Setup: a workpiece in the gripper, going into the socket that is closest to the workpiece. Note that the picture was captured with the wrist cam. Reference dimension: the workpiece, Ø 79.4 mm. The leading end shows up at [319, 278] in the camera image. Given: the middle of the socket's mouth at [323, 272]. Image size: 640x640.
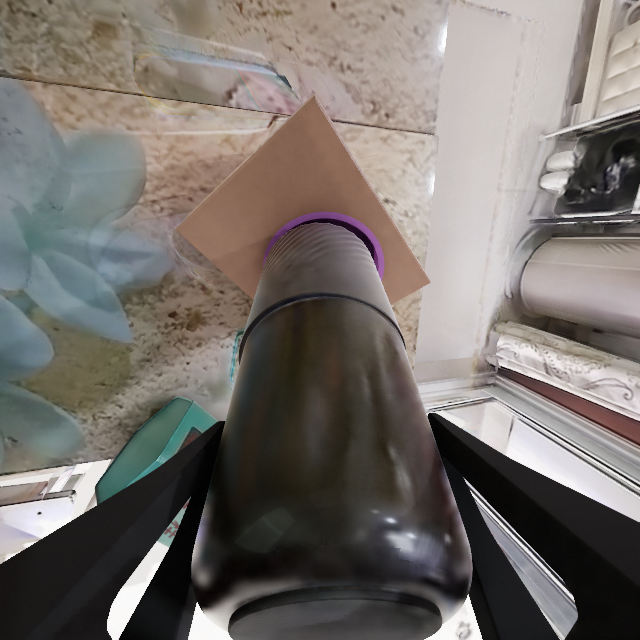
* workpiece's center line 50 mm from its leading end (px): [320, 315]
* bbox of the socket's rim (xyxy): [269, 218, 378, 315]
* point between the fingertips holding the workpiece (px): [326, 431]
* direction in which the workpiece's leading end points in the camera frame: [-0.02, -0.55, 0.84]
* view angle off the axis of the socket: 29.9°
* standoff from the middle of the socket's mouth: 8.3 mm
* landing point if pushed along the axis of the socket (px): [319, 272]
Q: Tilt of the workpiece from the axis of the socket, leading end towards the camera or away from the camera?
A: away
